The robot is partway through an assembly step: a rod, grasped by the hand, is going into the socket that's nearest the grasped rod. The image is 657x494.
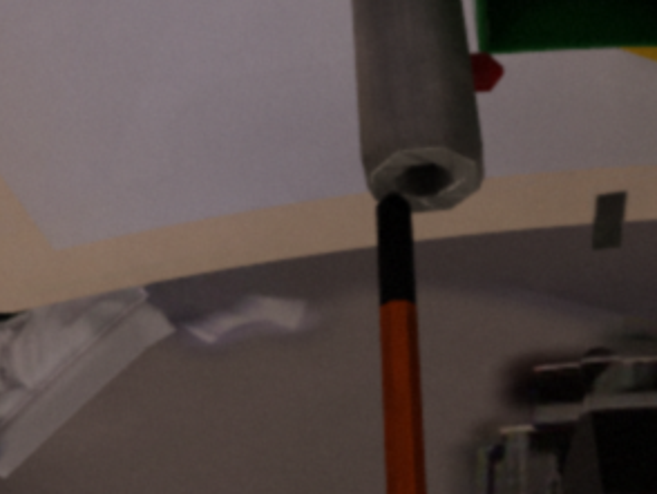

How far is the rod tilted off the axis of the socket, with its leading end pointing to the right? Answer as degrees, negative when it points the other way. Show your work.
Leading end at x=393, y=199
50 mm back along its center line: x=402, y=412
If it were straight, that would be at x=409, y=413
The difference has a component of 6.8 px to the left
At about 5.52 px/mm, that's 6.8 / 5.52 = 1.2 mm
Its back end leans asin(1.2 / 50) = 1° that way, so its leading end points to the right
Answer: 1
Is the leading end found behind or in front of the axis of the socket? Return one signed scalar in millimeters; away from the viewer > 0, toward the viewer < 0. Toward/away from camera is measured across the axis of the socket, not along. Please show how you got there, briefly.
Leading end at x=393, y=199, socket at x=425, y=182
Gap along the axis ≈ 1.0 mm
Pushed straight in, it lands at x=392, y=195
Its miss has a component of 10.4 px away from the viewer
Scale that way ≈ 2.98 px/mm
Offset = 10.4 / 2.98 = 3.5 mm
Answer: 3.5
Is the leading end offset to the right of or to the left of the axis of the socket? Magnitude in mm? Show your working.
Leading end at x=393, y=199, socket at x=425, y=182
Gap along the axis ≈ 1.0 mm
Pushed straight in, it lands at x=392, y=195
Its miss has a component of 33.5 px to the left
Scale that way ≈ 5.02 px/mm
Offset = 33.5 / 5.02 = 6.7 mm
Answer: left, 6.7 mm
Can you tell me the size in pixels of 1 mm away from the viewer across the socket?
3.0
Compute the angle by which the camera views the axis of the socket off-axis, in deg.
51 degrees
